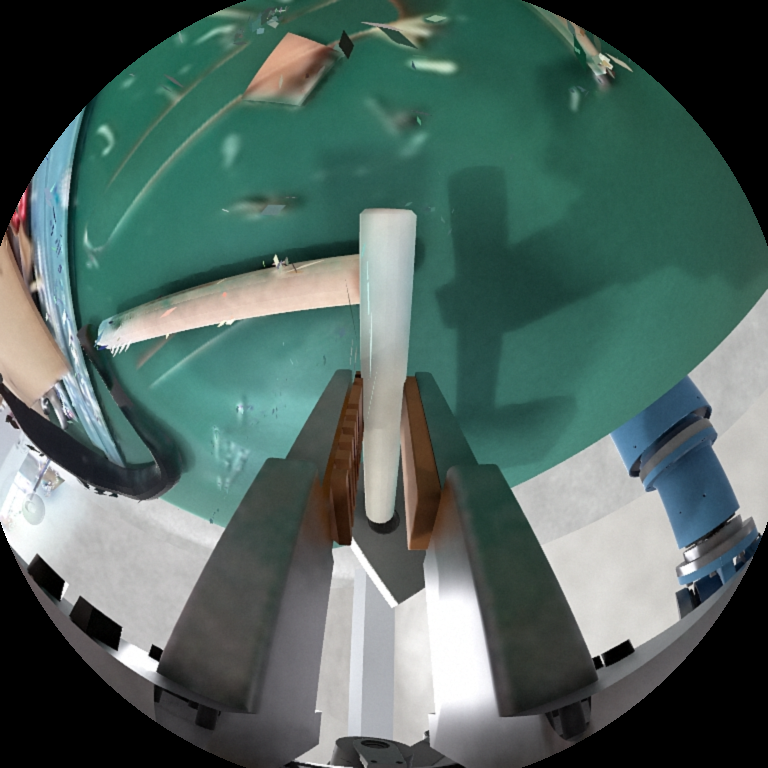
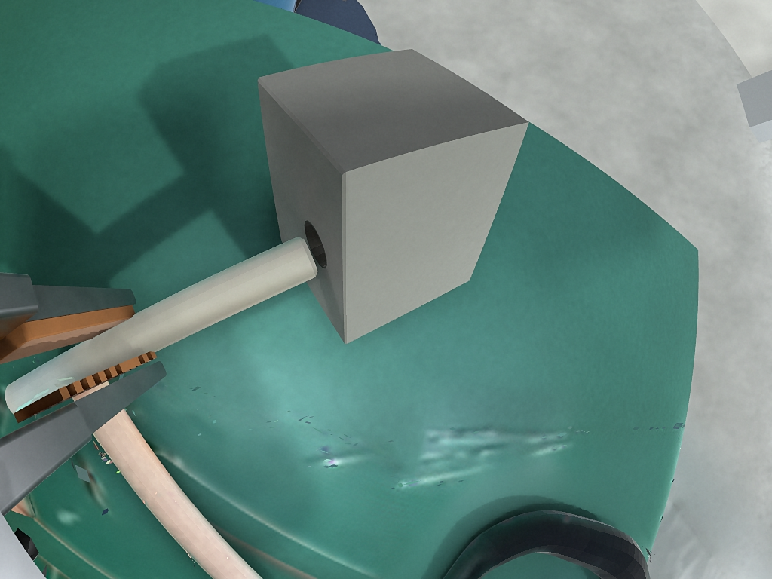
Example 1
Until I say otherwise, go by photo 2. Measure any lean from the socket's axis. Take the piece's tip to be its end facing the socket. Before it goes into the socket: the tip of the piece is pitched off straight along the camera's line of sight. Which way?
Toward the lens

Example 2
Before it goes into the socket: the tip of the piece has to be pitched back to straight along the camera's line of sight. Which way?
Away from the lens

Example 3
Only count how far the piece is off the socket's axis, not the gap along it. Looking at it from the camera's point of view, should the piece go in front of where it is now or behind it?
front

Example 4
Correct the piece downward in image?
No

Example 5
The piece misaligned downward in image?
Yes

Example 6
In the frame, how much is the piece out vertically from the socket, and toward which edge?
1.9 mm, toward the bottom edge
